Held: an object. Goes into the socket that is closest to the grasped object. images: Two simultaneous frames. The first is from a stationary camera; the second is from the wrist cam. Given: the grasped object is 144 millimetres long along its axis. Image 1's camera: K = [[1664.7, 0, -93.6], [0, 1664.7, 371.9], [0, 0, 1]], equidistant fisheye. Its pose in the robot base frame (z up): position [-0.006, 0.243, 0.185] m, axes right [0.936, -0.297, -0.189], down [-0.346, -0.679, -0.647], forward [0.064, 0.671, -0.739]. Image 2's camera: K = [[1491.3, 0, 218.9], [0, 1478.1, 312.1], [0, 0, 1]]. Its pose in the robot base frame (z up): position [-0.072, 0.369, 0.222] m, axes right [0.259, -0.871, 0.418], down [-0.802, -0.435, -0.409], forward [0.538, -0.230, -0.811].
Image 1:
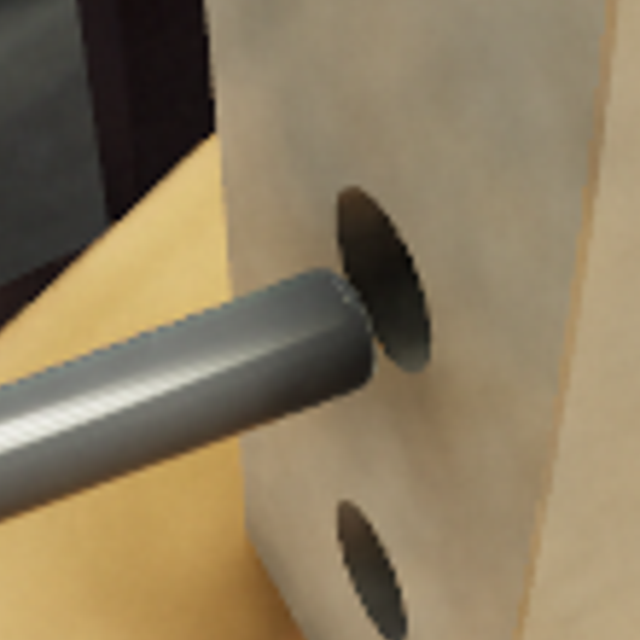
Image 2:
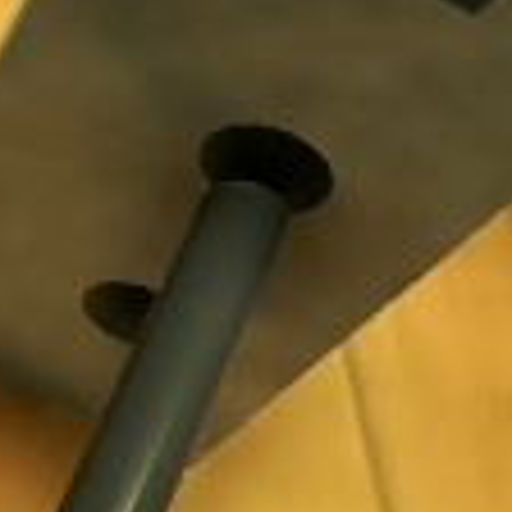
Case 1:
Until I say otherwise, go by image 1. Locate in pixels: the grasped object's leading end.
[358, 320]
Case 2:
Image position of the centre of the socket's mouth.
[381, 281]
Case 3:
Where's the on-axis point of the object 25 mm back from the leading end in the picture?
[88, 422]
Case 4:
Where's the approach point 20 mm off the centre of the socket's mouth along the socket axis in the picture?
[169, 362]
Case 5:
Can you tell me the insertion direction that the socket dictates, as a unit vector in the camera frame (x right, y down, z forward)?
[0.94, -0.35, 0.06]
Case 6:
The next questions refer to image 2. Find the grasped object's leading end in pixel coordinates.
[252, 200]
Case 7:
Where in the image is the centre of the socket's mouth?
[265, 170]
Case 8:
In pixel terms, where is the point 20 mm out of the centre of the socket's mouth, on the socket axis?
[224, 298]
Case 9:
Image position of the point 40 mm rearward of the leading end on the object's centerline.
[134, 470]
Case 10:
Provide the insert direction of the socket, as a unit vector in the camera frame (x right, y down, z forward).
[0.26, -0.80, 0.54]
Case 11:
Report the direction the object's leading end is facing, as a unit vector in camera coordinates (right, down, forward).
[0.34, -0.80, 0.49]
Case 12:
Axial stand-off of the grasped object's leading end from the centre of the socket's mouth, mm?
2.5 mm
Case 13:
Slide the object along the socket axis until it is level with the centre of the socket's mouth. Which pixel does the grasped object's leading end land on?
[257, 185]
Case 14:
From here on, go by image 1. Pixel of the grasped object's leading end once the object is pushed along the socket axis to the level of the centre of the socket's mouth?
[383, 311]
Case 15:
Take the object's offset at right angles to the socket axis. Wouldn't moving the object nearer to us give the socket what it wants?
Yes
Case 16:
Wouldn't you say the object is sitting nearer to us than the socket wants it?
No
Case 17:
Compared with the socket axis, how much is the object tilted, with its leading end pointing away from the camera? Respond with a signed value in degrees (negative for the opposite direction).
-5
